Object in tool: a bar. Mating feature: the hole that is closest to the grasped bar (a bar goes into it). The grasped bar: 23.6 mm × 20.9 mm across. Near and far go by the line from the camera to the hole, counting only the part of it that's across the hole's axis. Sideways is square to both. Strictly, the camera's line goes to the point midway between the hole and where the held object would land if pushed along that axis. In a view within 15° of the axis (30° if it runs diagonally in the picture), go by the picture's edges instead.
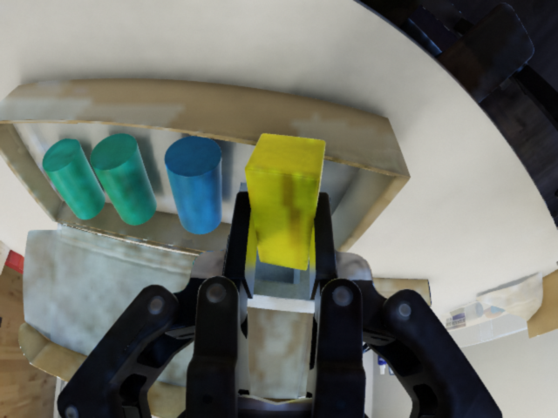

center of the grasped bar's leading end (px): [287, 249]
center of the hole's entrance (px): [275, 259]
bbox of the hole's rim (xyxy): [247, 235, 301, 284]
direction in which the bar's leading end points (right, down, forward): [0.02, 0.64, 0.76]
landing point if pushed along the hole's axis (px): [281, 259]
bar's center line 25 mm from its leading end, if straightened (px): [299, 224]

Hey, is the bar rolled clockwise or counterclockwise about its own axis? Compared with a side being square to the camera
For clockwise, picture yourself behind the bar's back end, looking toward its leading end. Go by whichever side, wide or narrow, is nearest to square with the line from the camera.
clockwise

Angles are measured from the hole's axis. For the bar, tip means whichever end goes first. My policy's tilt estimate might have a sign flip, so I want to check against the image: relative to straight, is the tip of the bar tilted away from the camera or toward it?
The tip is tilted toward the camera.

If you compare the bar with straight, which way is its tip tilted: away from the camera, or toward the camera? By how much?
Toward the camera, 2 degrees

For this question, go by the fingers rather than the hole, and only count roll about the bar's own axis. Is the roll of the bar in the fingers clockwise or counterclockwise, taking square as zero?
clockwise

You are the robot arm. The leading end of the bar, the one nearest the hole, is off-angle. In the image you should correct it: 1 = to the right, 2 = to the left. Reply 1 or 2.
2

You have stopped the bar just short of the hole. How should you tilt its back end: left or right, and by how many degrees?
Right, 13°

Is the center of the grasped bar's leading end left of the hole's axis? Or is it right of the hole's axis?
right

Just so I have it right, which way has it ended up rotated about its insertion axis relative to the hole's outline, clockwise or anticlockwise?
Clockwise

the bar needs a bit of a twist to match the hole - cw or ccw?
ccw

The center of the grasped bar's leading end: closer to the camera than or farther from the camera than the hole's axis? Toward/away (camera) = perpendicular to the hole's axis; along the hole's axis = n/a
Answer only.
farther
